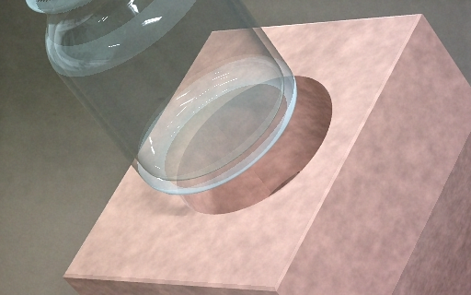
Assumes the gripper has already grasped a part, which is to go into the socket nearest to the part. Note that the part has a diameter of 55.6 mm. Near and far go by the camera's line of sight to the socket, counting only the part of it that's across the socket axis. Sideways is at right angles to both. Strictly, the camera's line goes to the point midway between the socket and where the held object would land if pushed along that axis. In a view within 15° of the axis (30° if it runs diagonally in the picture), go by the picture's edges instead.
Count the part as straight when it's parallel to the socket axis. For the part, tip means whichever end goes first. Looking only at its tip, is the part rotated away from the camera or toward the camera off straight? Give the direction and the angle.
Toward the camera, 3°
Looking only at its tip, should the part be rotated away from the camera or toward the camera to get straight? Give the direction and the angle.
Away from the camera, 3°
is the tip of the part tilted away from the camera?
no
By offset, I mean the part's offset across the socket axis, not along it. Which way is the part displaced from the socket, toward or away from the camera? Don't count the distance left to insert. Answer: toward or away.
toward
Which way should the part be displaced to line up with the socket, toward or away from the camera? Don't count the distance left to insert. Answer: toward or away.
away
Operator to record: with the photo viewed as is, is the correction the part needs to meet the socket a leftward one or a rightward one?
Rightward
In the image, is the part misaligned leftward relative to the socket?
Yes
